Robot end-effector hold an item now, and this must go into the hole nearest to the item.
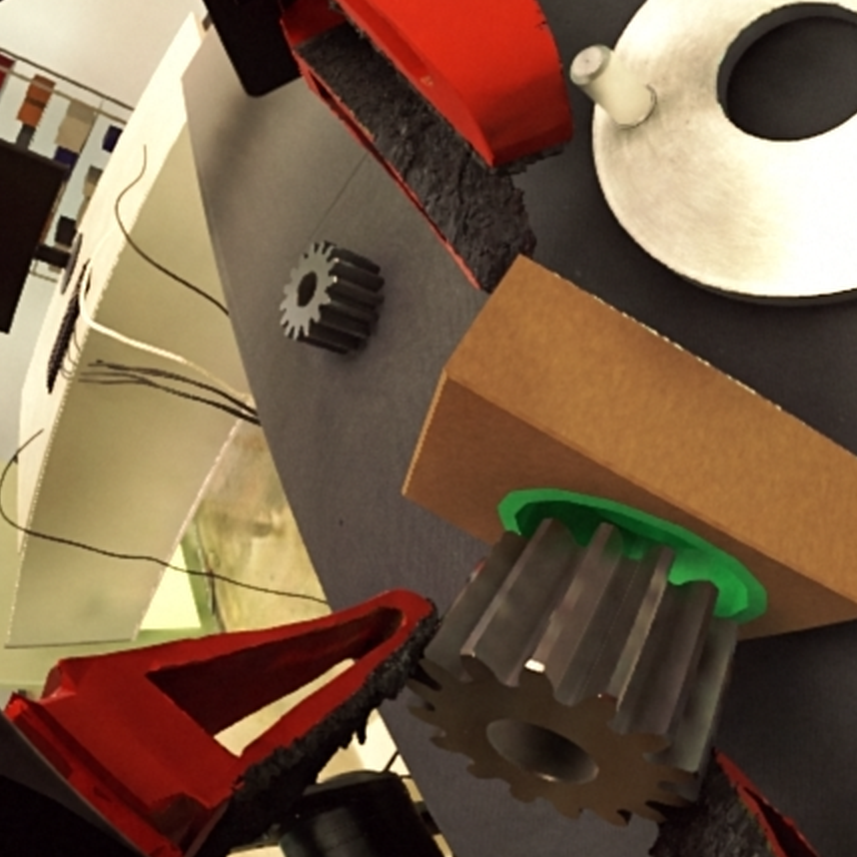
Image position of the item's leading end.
[603, 620]
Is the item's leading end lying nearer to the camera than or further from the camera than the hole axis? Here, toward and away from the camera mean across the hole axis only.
nearer
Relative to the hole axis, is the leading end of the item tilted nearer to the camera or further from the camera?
further
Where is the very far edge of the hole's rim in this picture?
[615, 597]
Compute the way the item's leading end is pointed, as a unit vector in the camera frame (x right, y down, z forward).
[0.37, -0.45, 0.82]
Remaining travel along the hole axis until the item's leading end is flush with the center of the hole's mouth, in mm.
13.3 mm
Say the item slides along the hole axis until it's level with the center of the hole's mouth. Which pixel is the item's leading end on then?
[634, 547]
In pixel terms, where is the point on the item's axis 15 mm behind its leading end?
[569, 695]
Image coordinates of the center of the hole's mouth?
[628, 566]
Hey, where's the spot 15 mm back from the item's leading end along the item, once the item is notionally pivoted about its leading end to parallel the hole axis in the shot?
[565, 707]
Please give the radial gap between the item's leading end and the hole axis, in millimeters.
10.1
